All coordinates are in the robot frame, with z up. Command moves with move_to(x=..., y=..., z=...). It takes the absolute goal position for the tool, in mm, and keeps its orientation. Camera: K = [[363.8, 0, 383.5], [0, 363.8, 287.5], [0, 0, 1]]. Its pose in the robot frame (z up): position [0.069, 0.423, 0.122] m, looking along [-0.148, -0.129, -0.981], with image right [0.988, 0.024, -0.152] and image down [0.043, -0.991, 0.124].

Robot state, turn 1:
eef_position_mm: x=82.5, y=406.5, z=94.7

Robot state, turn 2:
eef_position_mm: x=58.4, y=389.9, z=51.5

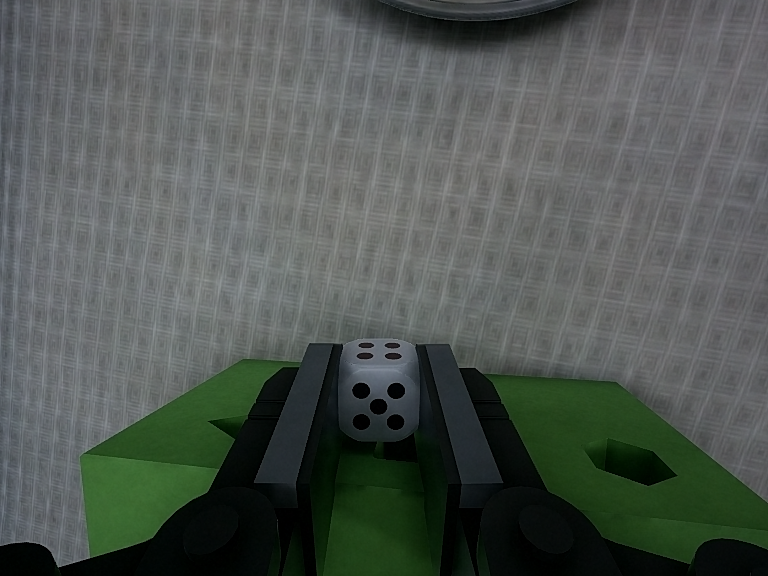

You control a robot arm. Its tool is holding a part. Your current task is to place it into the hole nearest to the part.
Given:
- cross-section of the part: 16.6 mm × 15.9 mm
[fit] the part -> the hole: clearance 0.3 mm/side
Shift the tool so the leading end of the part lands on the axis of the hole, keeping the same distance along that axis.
move_to(x=66.8, y=390.0, z=50.1)
